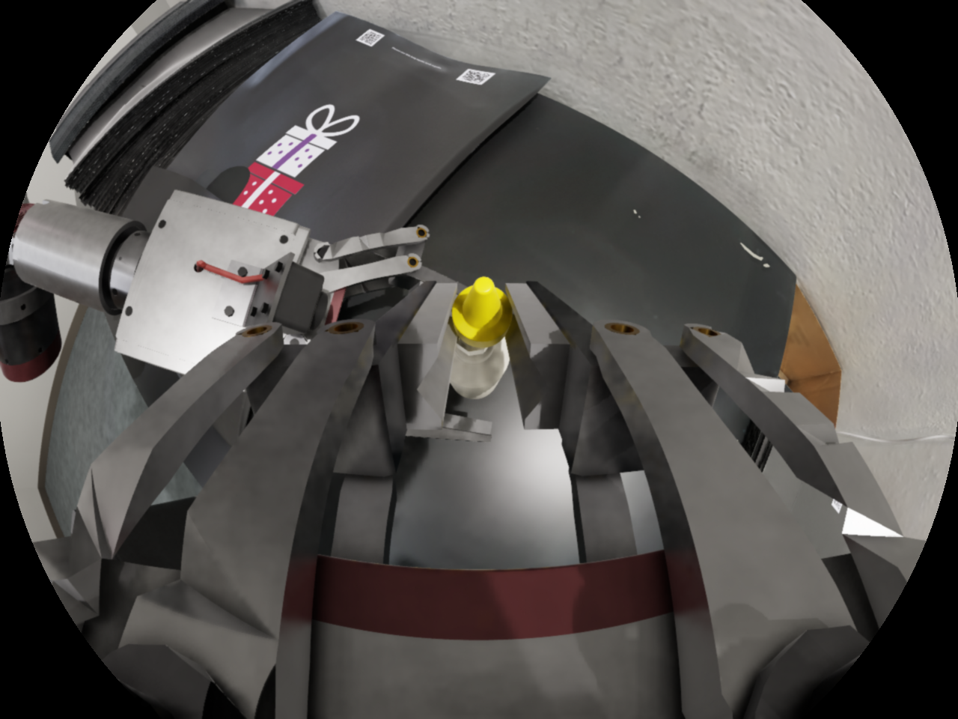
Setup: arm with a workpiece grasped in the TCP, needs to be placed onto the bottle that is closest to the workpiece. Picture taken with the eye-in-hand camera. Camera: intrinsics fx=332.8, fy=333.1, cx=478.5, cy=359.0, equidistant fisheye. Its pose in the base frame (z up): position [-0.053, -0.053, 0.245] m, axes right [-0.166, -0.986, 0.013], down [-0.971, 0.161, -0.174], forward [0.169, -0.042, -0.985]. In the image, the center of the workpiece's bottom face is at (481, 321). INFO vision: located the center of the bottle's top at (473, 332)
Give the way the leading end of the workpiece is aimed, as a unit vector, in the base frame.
[0.00, 0.00, -1.00]

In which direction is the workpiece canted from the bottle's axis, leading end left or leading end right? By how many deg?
0°

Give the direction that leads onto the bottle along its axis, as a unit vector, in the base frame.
[0.00, 0.00, -1.00]

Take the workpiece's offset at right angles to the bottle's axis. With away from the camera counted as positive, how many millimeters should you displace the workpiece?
-2 mm

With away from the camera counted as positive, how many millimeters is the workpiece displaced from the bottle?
2 mm

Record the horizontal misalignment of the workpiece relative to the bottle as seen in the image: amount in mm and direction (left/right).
3 mm right

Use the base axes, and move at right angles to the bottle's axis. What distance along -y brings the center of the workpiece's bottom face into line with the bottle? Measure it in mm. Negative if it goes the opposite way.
-3

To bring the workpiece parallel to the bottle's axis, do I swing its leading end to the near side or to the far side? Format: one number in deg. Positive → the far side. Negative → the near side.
0

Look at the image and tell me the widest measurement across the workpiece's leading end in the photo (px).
56

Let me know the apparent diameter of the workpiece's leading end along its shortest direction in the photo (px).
53

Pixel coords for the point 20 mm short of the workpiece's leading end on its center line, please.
(482, 302)

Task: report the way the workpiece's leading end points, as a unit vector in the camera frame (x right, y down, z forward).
[-0.01, 0.17, 0.99]

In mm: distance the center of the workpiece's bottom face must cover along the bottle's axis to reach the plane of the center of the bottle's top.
Can't tell exactly when looking along the axis: about 6 to 20 mm. A side view would help.

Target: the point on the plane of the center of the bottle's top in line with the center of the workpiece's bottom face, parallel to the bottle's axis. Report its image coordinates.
(481, 327)

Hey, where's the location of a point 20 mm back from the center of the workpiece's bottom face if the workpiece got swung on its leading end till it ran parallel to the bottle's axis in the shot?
(482, 302)

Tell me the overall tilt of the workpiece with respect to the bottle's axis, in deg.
0
